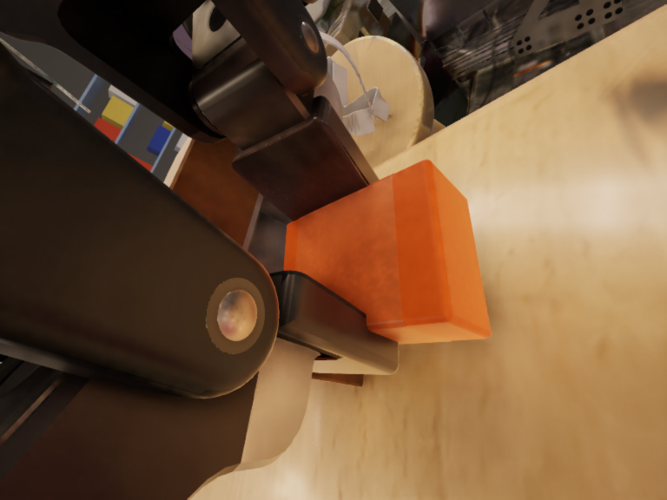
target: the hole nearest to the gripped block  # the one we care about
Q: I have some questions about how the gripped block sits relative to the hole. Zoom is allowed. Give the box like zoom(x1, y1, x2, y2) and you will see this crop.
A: zoom(190, 140, 500, 450)
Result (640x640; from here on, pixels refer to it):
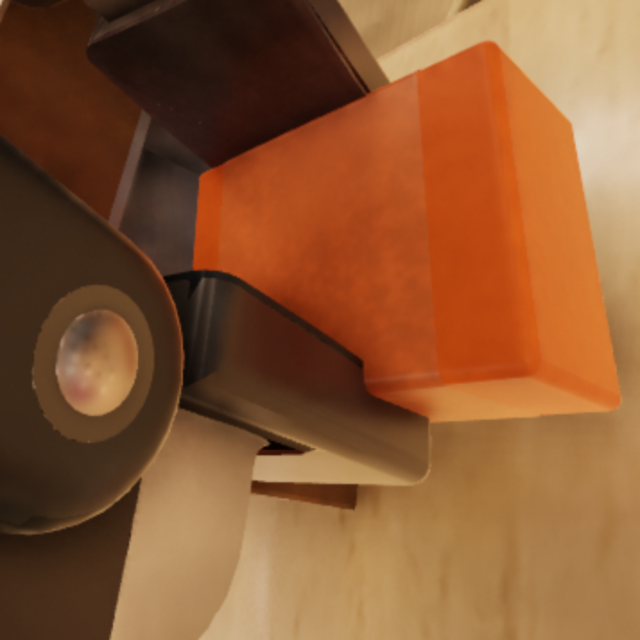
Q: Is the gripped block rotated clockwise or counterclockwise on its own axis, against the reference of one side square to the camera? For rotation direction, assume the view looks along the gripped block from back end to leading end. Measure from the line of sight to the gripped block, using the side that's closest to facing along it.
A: Clockwise
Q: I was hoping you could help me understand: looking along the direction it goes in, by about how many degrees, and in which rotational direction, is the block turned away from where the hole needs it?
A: 7° counterclockwise
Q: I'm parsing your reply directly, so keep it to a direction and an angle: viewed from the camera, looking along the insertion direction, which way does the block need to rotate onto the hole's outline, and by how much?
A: clockwise 7°
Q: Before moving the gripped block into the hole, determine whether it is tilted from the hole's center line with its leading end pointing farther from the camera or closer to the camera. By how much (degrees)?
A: 6° closer
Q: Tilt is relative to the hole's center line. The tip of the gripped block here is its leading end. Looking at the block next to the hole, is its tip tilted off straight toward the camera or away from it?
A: Its tip is tilted off toward the camera.
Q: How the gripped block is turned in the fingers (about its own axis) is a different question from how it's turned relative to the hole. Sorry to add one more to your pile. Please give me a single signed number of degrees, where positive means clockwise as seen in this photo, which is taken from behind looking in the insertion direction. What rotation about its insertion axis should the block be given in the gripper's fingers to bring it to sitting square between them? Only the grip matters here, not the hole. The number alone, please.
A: 8
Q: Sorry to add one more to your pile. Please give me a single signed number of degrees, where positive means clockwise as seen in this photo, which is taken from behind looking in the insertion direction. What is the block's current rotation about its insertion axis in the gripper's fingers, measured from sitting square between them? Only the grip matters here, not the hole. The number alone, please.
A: -8
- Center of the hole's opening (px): [202, 233]
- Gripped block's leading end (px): [248, 300]
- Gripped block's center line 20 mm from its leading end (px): [385, 267]
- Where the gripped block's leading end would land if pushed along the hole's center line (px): [214, 307]
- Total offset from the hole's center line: 9.9 mm
